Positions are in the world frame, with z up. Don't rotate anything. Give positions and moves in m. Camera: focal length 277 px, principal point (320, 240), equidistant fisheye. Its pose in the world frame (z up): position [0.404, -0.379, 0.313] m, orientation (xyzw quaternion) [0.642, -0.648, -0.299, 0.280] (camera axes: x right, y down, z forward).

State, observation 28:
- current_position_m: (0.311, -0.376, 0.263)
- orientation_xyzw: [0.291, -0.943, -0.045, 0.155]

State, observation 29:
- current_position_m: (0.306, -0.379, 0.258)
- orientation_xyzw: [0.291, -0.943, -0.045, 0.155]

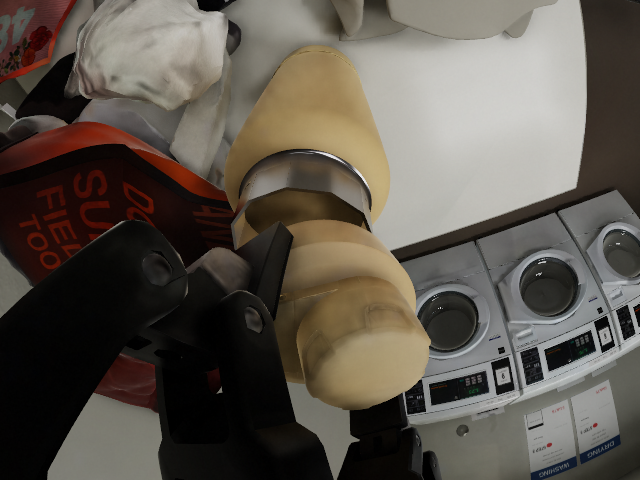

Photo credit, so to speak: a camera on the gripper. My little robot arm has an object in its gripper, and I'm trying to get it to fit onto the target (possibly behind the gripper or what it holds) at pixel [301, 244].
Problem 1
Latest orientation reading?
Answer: [0.291, -0.943, -0.045, 0.155]

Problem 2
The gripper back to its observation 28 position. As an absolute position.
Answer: (0.311, -0.376, 0.263)

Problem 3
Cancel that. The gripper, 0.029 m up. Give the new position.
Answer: (0.306, -0.379, 0.287)

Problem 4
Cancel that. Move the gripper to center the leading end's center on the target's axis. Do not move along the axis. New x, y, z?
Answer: (0.316, -0.371, 0.258)
